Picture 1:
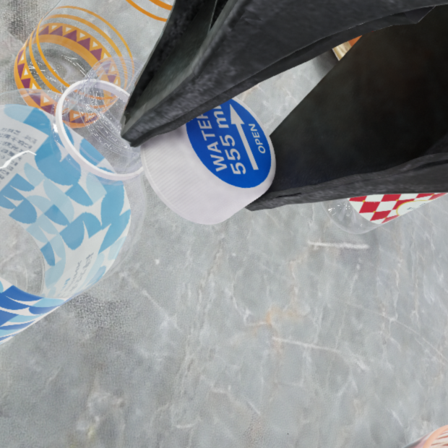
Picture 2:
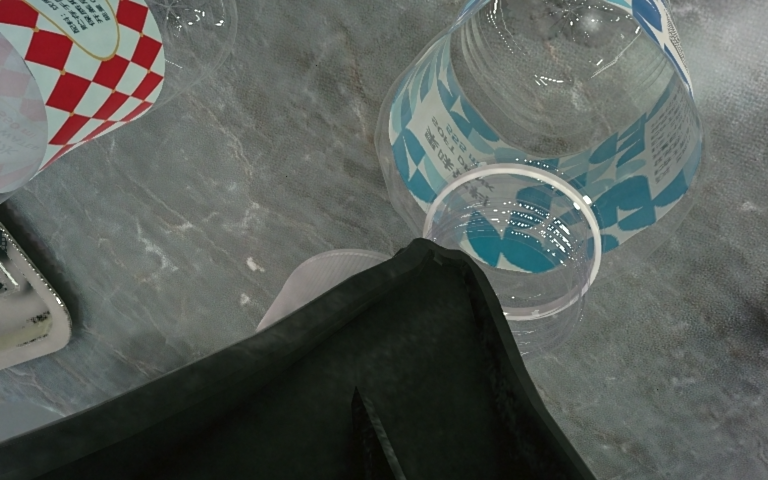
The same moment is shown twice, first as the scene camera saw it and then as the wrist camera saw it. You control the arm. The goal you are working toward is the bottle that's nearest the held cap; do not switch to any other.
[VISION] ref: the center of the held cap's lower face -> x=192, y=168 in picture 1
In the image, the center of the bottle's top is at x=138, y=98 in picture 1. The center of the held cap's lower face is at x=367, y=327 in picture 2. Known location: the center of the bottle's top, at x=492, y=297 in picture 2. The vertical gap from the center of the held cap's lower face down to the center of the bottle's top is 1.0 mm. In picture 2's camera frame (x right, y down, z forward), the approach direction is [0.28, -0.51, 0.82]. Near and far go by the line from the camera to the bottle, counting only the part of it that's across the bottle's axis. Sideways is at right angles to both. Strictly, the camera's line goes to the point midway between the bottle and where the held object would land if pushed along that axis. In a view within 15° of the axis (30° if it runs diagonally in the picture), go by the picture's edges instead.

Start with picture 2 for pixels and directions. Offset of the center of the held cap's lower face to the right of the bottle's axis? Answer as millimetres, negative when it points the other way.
-16.6
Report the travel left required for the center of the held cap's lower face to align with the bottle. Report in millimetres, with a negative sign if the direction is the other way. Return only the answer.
-16.6
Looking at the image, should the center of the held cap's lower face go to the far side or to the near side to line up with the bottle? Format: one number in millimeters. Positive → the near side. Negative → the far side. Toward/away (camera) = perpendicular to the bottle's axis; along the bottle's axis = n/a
14.1
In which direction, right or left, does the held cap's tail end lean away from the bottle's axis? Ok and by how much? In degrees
0.2 deg right
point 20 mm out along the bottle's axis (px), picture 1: x=185, y=52
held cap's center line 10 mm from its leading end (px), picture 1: x=217, y=148
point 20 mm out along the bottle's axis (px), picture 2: x=468, y=388
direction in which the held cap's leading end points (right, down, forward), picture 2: [0.28, -0.50, 0.82]
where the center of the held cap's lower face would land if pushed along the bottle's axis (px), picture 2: x=368, y=324
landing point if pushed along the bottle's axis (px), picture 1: x=189, y=169
